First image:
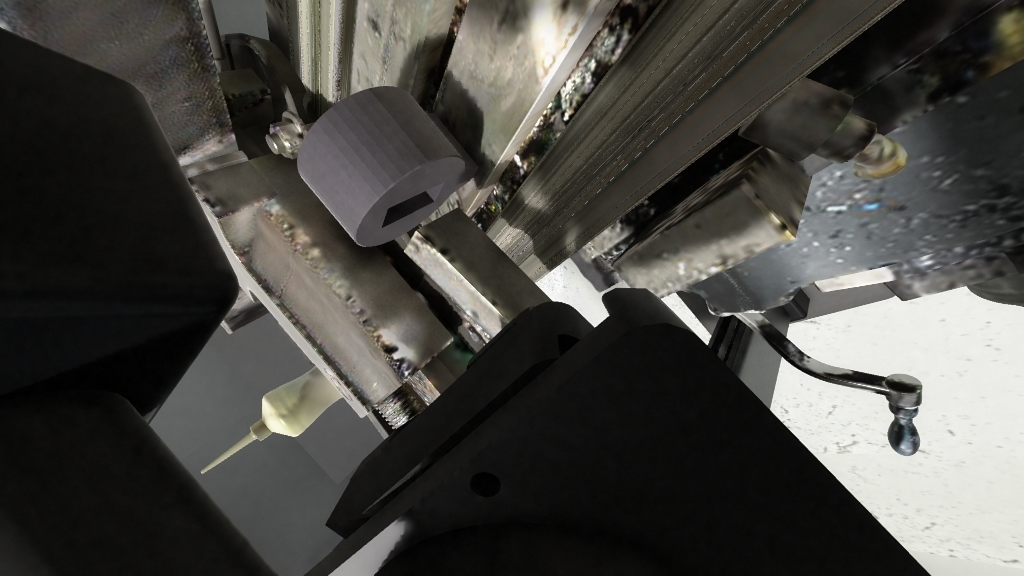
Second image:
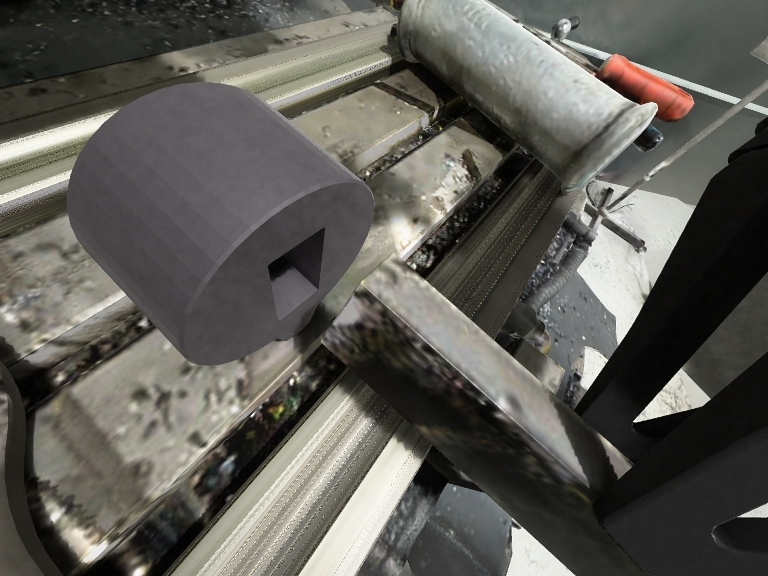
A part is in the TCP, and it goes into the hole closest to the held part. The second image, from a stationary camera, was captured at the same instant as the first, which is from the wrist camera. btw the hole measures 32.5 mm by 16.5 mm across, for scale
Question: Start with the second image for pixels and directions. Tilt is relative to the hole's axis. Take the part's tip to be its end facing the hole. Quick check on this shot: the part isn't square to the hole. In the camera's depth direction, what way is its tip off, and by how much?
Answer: Toward the camera, 6°
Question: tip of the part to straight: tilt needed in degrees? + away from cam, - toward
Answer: +6°
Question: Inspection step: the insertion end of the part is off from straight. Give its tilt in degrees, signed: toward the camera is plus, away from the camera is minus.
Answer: 6°
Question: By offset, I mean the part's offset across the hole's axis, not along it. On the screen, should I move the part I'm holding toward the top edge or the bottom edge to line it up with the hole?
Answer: bottom
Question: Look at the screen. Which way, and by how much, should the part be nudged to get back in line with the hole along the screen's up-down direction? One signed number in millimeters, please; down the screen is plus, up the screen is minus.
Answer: +5.9 mm
